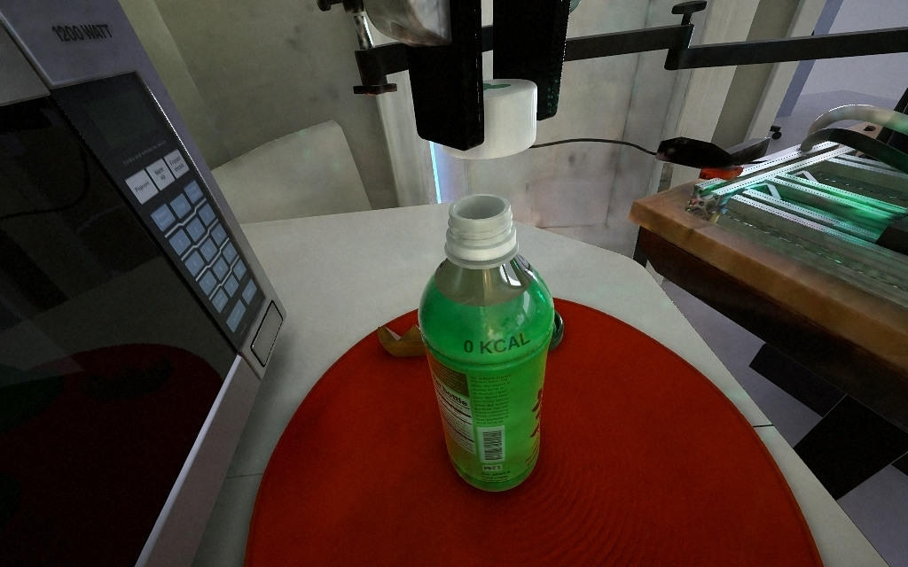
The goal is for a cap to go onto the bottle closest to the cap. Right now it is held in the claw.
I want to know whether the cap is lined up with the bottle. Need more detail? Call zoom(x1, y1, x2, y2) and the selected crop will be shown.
zoom(340, 20, 660, 340)
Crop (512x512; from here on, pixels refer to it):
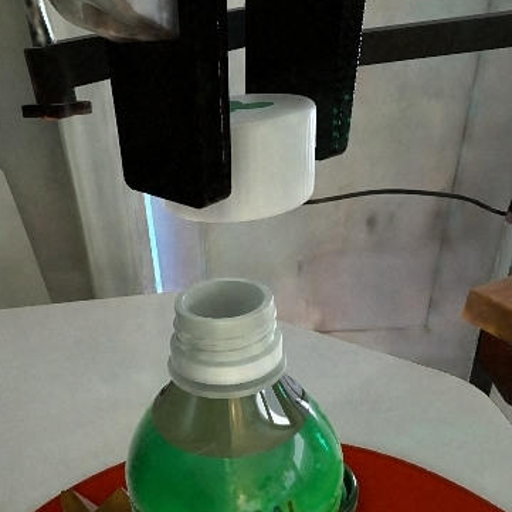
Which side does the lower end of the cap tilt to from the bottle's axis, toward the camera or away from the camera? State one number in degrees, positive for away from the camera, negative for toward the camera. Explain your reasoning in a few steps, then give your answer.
If it were straight, the cap would be seen about 73° from end-on
It's seen about 73° from end-on
Its rear end leans 73 - 73 = 0°
Answer: 0
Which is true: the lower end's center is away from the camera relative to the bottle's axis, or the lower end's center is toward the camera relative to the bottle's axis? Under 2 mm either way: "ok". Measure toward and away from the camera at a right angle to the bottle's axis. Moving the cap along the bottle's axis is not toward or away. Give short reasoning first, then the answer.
Lower end at [236, 197], bottle at [222, 298]
Gap along the axis ≈ 28.7 mm
Pushed straight on, it lands at [241, 323]
Its miss has a component of 26.8 px toward the camera
Scale that way ≈ 1.92 px/mm
Offset = 26.8 / 1.92 = 14.0 mm
Answer: toward
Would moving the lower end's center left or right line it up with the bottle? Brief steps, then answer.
Lower end at [236, 197], bottle at [222, 298]
Gap along the axis ≈ 28.7 mm
Pushed straight on, it lands at [241, 323]
Its miss has a component of 17.2 px right
Scale that way ≈ 4.1 px/mm
Offset = 17.2 / 4.1 = 4.2 mm
Answer: left
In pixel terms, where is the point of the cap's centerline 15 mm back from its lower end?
[233, 115]
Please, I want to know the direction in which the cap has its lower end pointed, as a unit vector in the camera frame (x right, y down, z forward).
[0.10, 0.78, 0.61]
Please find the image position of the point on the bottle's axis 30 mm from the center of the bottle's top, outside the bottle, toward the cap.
[215, 174]
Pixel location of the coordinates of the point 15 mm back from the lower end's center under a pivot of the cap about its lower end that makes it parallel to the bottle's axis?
[233, 115]
